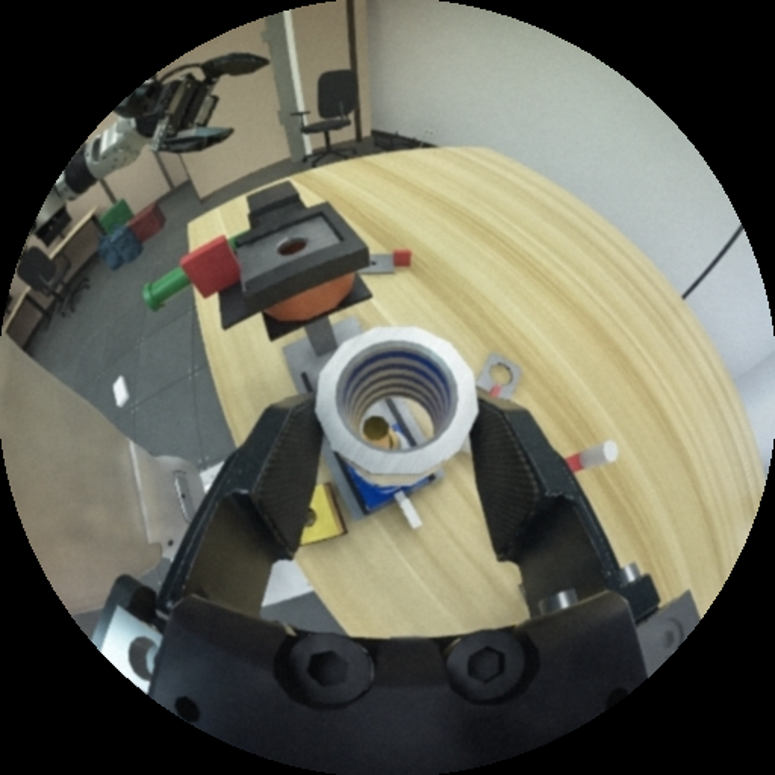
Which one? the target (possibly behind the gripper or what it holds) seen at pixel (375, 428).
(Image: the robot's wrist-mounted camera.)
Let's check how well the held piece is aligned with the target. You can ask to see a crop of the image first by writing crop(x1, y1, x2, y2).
crop(300, 350, 490, 540)
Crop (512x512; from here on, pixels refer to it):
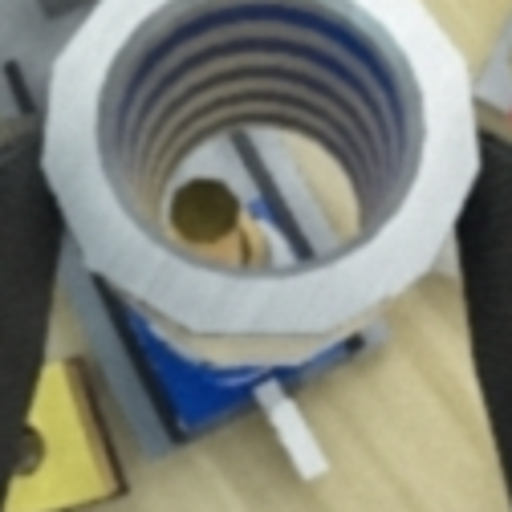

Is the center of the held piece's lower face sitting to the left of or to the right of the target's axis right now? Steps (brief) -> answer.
Leading end at (259, 222), target at (204, 210)
Gap along the axis ≈ 3.0 mm
Pushed straight on, it lands at (259, 226)
Its miss has a component of 55.2 px right
Scale that way ≈ 6.05 px/mm
Offset = 55.2 / 6.05 = 9.1 mm
So: right

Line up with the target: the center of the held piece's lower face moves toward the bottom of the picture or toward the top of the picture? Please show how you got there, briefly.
Leading end at (259, 222), target at (204, 210)
Gap along the axis ≈ 3.0 mm
Pushed straight on, it lands at (259, 226)
Its miss has a component of 16.5 px toward the bottom of the picture
Scale that way ≈ 5.83 px/mm
Offset = 16.5 / 5.83 = 2.8 mm
So: up

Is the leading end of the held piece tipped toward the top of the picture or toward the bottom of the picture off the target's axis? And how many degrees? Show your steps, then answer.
Leading end at (259, 222)
30 mm back along its center line: (260, 159)
If it were straight, that would be at (264, 162)
The difference has a component of 3.0 px toward the top of the picture
At about 7.77 px/mm, that's 3.0 / 7.77 = 0.4 mm
Its top leans asin(0.4 / 30) = 1° that way, so its leading end points toward the bottom of the picture
So: 1° down

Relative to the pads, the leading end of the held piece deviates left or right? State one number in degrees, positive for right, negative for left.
1

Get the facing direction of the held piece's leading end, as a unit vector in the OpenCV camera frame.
[0.03, 0.41, 0.91]

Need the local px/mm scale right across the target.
6.0

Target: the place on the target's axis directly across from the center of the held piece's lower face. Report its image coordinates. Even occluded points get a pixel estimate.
(203, 205)

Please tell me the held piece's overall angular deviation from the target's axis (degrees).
1
